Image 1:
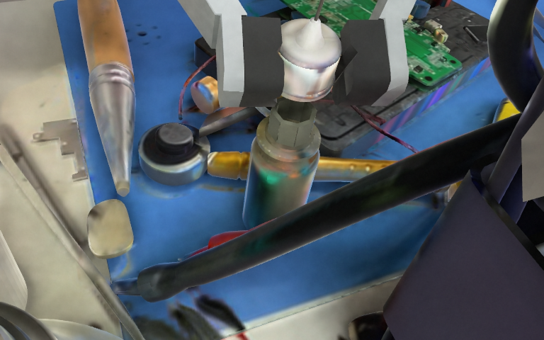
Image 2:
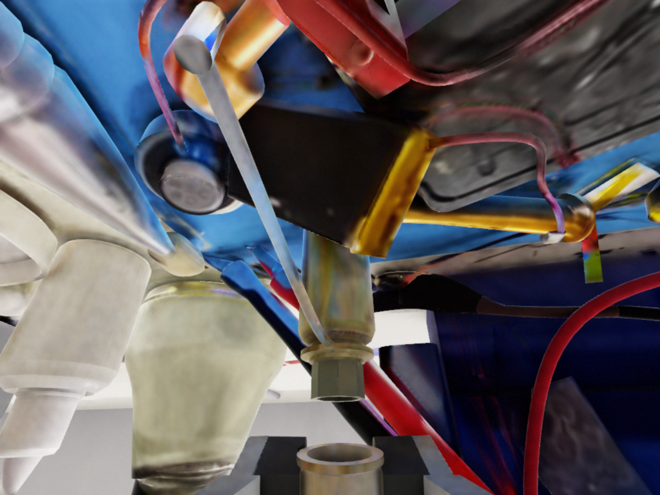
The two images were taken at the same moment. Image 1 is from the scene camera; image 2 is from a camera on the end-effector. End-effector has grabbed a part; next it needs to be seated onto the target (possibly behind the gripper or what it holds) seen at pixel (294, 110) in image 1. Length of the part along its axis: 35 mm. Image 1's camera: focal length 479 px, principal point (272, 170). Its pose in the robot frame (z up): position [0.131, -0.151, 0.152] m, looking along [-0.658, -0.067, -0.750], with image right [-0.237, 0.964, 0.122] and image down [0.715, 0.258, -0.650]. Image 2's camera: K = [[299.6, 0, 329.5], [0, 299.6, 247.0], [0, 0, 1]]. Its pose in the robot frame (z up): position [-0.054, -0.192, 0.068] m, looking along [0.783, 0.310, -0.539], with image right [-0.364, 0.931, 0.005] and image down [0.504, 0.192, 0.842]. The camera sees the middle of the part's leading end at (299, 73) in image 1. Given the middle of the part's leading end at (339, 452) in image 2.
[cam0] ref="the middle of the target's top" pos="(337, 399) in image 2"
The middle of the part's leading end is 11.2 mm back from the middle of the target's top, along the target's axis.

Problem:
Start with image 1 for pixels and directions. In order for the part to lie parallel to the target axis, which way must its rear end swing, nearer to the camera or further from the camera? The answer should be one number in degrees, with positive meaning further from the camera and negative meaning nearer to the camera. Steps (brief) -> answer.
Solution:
Leading end at (299, 73)
20 mm back along its center line: (316, 18)
If it were straight, that would be at (313, 8)
The difference has a component of 7.4 px nearer to the camera
At about 2.16 px/mm, that's 7.4 / 2.16 = 3.4 mm
Its rear end leans asin(3.4 / 20) = 10° that way, so its leading end points further from the camera
Answer: 10

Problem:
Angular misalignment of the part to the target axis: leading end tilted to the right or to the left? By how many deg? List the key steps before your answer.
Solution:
Leading end at (299, 73)
20 mm back along its center line: (316, 18)
If it were straight, that would be at (313, 8)
The difference has a component of 4.9 px to the right
At about 4.1 px/mm, that's 4.9 / 4.1 = 1.2 mm
Its rear end leans asin(1.2 / 20) = 3° that way, so its leading end points to the left
Answer: Left, 3°
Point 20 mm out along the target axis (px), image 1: (306, 53)
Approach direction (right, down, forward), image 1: [-0.12, 0.65, 0.75]
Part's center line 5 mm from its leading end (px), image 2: (340, 479)
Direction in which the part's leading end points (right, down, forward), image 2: [-0.01, -0.93, 0.38]
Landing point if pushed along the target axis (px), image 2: (338, 397)
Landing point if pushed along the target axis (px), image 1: (293, 104)

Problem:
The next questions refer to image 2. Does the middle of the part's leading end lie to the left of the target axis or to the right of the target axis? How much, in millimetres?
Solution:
Right, 0.3 mm

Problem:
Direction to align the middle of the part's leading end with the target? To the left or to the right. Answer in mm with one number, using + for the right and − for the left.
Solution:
-0.3

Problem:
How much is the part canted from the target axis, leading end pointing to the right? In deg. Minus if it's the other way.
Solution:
0
